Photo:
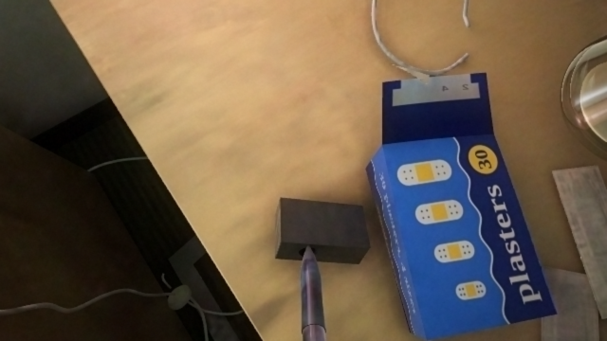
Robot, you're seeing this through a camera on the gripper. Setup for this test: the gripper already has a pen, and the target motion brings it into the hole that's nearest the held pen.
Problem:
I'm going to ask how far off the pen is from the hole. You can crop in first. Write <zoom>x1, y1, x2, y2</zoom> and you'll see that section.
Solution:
<zoom>260, 210, 370, 320</zoom>
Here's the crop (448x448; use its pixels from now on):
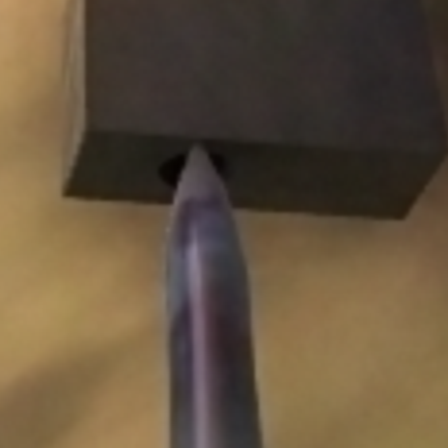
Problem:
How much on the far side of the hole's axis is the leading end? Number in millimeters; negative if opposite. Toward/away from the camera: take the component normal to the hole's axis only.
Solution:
-7.0
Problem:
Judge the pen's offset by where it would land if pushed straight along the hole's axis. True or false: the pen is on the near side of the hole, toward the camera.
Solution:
True
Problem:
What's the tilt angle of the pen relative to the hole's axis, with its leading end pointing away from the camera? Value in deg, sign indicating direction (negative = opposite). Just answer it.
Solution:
17.2
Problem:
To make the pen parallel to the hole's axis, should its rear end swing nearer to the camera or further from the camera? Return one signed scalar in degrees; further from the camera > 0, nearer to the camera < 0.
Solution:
17.2
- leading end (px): (197, 148)
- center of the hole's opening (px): (196, 171)
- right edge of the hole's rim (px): (234, 168)
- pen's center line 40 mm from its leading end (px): (213, 408)
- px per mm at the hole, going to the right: 7.6
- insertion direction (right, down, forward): [-0.05, -0.75, 0.66]
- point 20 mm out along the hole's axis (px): (206, 315)
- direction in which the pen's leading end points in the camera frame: [-0.03, -0.52, 0.85]
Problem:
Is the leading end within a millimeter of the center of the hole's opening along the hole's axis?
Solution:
yes
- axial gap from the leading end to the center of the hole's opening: 0.8 mm
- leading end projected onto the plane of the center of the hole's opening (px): (197, 143)
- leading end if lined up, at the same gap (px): (196, 176)
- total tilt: 17.2°
